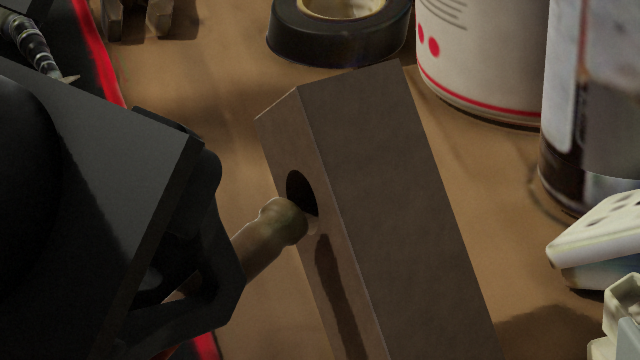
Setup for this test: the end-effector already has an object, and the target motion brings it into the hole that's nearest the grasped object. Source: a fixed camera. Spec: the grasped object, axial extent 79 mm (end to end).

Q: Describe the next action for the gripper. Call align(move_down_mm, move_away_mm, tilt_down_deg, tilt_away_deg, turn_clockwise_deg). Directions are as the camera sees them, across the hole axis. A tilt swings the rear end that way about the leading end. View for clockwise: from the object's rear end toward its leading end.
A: align(-2.5, 3.6, -23, 15, 0)
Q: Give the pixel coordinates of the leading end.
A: (290, 214)
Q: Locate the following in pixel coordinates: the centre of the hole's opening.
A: (302, 202)
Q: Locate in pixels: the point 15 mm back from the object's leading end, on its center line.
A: (258, 247)
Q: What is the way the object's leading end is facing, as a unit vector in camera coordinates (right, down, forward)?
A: [0.58, -0.58, 0.57]
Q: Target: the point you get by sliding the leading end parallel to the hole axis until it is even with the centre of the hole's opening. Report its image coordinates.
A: (309, 209)
